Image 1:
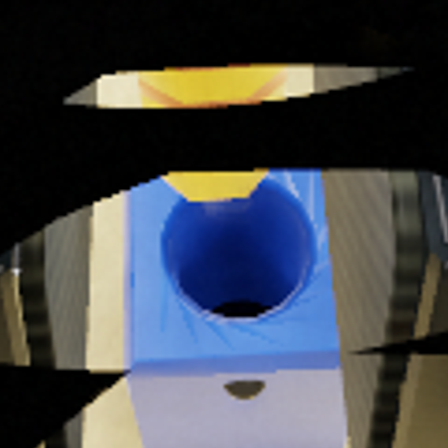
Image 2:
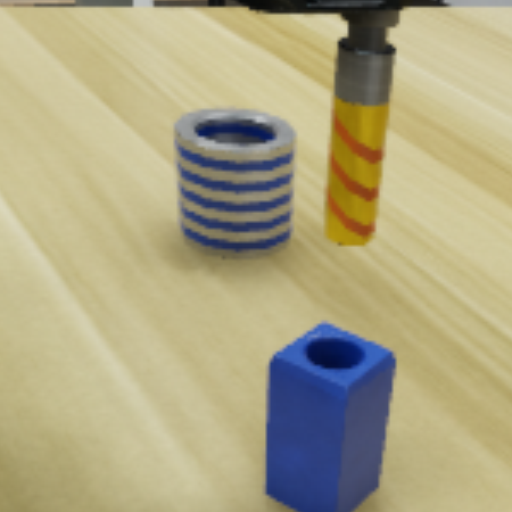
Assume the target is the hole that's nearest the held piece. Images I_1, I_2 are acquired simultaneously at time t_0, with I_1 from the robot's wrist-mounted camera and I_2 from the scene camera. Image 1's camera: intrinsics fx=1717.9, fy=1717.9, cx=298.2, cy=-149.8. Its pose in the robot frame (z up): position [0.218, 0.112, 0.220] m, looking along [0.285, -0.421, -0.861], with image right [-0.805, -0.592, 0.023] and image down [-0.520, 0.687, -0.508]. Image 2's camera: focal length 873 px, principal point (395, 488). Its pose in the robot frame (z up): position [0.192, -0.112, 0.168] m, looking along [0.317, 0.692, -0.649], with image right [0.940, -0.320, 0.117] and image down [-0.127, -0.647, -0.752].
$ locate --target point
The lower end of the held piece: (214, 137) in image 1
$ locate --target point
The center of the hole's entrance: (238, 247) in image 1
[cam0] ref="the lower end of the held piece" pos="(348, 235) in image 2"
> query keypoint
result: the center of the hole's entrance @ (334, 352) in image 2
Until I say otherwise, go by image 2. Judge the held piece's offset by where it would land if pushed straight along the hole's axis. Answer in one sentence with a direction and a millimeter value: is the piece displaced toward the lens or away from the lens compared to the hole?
It is displaced 1.7 mm away from the lens.
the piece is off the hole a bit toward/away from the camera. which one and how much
away, 1.7 mm
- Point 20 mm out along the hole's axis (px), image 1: (237, 180)
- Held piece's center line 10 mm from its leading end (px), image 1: (212, 91)
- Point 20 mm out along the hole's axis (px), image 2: (340, 281)
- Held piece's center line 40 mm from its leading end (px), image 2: (366, 51)
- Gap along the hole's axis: 31.1 mm
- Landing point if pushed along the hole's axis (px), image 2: (338, 349)
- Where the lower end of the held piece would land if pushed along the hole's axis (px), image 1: (220, 248)
